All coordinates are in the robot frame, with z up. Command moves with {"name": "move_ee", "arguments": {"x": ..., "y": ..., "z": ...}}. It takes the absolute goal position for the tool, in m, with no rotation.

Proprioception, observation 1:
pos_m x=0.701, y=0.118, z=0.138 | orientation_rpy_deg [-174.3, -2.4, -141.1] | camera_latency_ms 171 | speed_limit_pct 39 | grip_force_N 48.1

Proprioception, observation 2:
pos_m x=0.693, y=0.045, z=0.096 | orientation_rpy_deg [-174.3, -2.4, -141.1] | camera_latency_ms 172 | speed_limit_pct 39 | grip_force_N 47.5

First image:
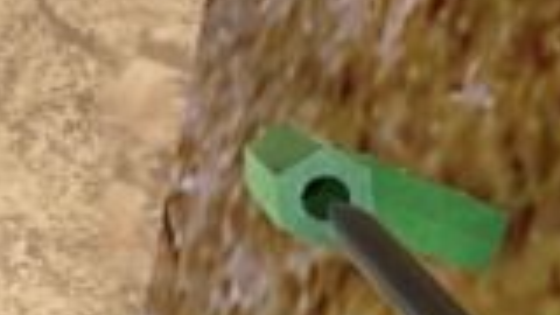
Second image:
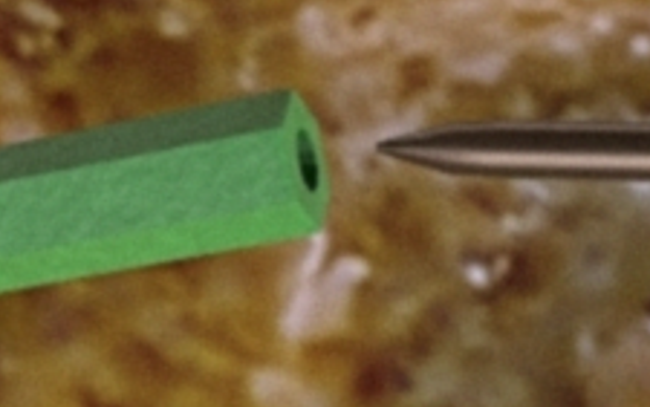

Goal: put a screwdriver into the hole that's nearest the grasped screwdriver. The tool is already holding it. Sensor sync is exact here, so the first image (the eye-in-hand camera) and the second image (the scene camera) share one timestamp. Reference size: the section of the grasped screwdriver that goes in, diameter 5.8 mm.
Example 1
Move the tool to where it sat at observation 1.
{"name": "move_ee", "arguments": {"x": 0.701, "y": 0.118, "z": 0.138}}

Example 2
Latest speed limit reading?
39%
